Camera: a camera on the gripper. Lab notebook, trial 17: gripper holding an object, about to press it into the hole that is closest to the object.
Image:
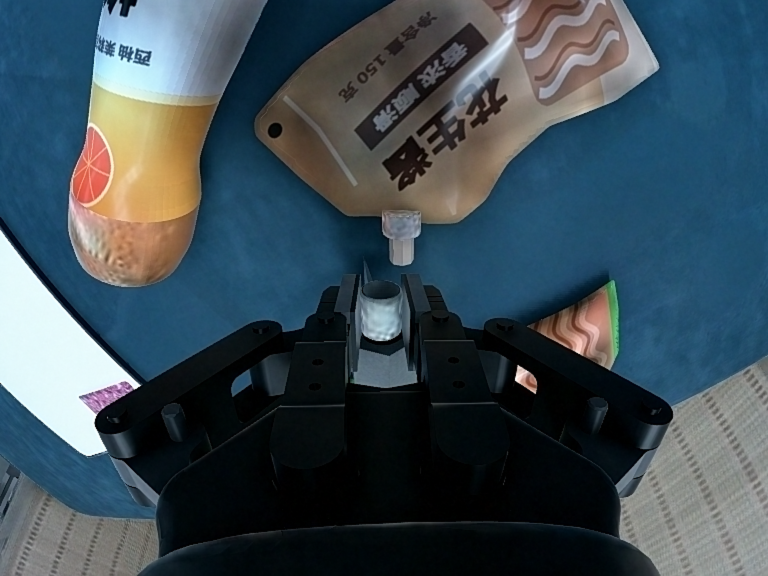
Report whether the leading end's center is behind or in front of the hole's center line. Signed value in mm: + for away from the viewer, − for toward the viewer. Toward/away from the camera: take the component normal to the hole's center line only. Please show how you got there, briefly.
Leading end at (381,330), hole at (382,330)
Gap along the axis ≈ 5.1 mm
Pushed straight in, it lands at (381,339)
Its miss has a component of 9.3 px toward the viewer
Scale that way ≈ 1.58 px/mm
Offset = 9.3 / 1.58 = 5.9 mm
So: -5.9
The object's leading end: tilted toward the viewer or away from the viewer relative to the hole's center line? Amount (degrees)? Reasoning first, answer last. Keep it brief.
If it were straight, the object would be seen about 49° from end-on
It's seen about 52° from end-on
Its rear end leans 52 - 49 = 3° away from the viewer, so its leading end points toward the viewer
So: Toward, 3°
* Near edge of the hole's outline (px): (383,345)
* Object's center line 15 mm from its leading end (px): (380,298)
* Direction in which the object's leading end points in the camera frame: [0.00, 0.85, 0.52]
